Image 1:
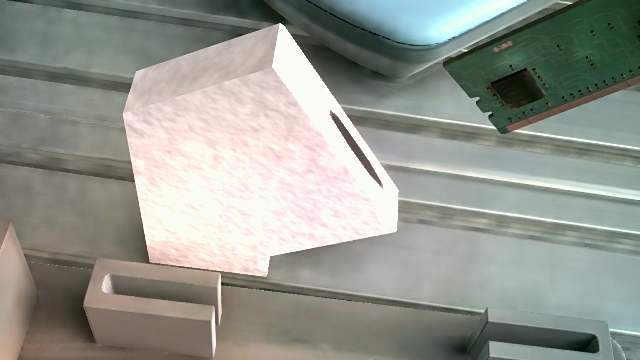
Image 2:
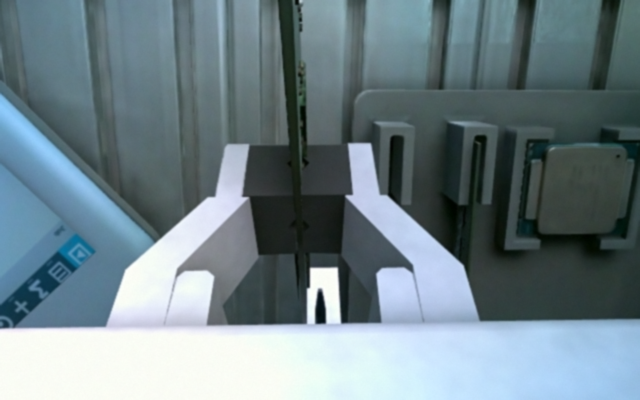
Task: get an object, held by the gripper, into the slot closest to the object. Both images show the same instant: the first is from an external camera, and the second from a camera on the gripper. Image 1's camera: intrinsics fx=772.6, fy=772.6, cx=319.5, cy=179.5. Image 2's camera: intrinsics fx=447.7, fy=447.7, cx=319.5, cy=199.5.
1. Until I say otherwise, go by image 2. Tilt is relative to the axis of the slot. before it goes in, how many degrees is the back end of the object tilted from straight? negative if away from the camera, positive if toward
+11°

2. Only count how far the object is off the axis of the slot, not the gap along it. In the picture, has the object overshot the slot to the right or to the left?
It has overshot to the left.

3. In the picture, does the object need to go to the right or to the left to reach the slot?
It needs to go to the right.

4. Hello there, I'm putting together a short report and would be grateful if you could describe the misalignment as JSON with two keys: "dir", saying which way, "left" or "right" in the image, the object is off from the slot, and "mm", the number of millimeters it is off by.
{"dir": "left", "mm": 6}

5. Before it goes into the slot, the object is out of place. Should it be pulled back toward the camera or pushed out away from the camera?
Pushed out

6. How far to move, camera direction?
2 mm away from the camera.

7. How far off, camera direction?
2 mm too close to the camera.
